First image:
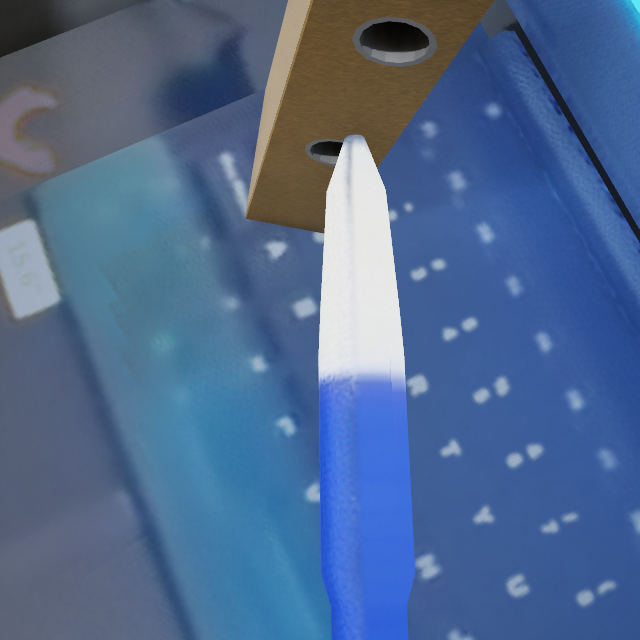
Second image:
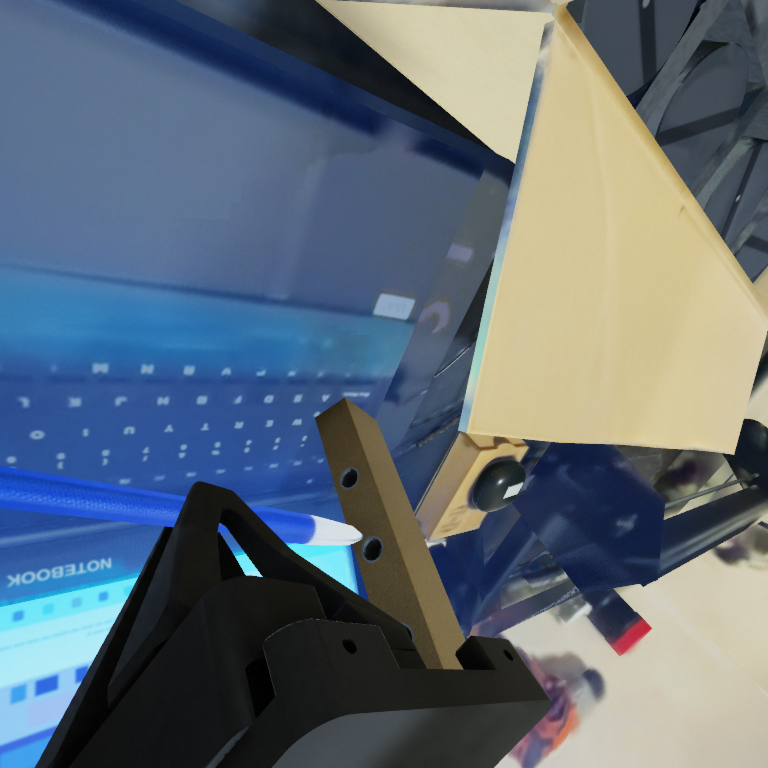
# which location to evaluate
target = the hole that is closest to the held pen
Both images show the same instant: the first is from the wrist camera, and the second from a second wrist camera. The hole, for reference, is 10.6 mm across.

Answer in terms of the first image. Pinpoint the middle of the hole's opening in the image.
[394, 43]
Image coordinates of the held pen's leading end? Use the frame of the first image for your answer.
[354, 139]
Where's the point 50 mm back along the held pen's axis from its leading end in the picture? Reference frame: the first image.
[365, 492]
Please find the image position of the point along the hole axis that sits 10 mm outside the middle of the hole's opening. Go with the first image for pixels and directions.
[387, 103]
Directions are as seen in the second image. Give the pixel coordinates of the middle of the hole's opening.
[372, 549]
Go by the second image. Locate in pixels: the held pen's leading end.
[360, 536]
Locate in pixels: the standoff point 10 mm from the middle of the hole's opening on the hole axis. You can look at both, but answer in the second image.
[361, 545]
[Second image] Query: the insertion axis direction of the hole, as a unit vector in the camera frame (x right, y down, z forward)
[0.49, 0.44, 0.75]
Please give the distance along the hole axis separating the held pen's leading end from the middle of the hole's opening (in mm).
16.0 mm
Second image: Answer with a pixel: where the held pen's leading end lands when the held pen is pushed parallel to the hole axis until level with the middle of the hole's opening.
[377, 543]
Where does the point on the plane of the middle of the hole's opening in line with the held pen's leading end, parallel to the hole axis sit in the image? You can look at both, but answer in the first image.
[367, 41]
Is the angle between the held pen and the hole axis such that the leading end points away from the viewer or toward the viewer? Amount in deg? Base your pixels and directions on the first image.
away, 1 degree
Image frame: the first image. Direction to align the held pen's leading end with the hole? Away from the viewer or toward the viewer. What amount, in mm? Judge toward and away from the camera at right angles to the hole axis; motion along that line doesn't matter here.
toward, 0.3 mm
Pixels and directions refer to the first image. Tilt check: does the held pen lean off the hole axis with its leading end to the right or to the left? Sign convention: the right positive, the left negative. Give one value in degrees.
-8
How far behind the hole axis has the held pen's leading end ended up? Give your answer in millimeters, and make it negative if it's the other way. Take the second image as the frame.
-2.1
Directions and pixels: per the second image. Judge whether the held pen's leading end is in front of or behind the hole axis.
in front
